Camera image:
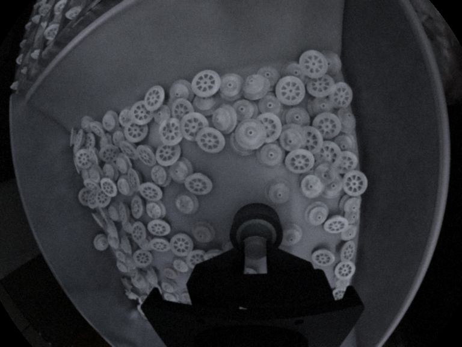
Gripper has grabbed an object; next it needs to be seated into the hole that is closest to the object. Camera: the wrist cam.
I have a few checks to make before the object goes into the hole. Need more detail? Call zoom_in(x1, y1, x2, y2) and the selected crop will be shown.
zoom_in(210, 200, 310, 300)
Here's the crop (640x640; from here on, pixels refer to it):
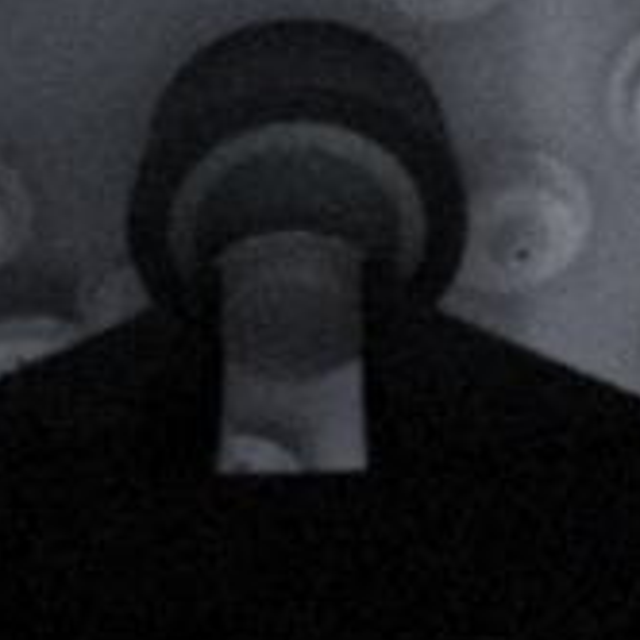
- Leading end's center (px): x=292, y=300
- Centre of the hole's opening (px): x=297, y=236
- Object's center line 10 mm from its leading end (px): x=291, y=346
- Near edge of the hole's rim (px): x=298, y=145
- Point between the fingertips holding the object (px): x=291, y=298
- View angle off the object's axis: 42°
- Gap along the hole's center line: 7.0 mm
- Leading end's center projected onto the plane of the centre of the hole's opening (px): x=293, y=274

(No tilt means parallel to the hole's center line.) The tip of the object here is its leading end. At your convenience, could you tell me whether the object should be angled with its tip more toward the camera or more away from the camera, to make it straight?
Away

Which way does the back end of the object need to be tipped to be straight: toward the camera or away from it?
The back end needs to be tipped toward the camera.

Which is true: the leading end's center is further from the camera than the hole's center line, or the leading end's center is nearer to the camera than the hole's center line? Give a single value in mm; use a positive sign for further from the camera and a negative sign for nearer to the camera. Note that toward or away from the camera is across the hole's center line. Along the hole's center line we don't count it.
6.9

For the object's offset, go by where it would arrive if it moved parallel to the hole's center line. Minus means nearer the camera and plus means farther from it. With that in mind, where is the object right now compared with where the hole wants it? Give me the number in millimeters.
+6.9 mm
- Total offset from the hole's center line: 6.9 mm
